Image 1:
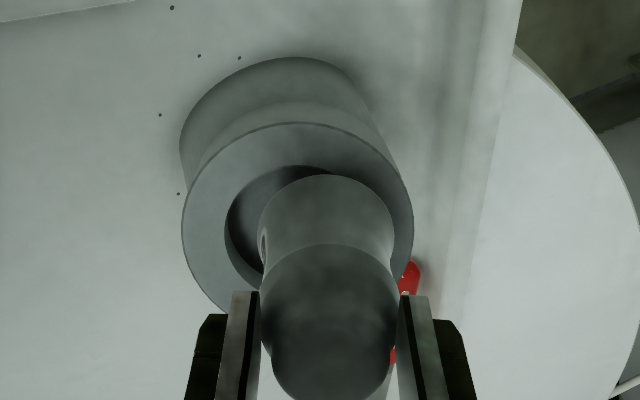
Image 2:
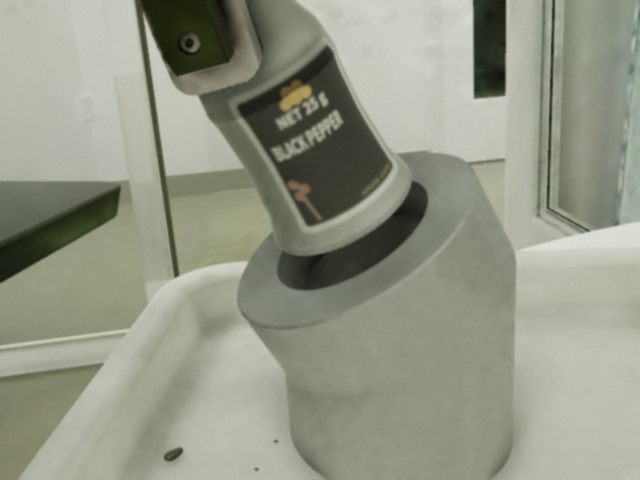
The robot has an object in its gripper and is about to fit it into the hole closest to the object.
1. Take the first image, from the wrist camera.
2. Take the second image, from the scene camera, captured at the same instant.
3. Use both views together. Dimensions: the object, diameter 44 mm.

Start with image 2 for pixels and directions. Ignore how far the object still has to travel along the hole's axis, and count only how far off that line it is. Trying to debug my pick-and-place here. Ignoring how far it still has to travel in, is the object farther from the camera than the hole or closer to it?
Farther
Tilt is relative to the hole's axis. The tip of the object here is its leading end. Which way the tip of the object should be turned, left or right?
It should be turned to the right.
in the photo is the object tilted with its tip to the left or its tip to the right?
left
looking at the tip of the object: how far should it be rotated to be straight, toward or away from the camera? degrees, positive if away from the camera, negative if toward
-2°
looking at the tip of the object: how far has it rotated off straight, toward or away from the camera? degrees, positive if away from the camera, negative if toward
+2°
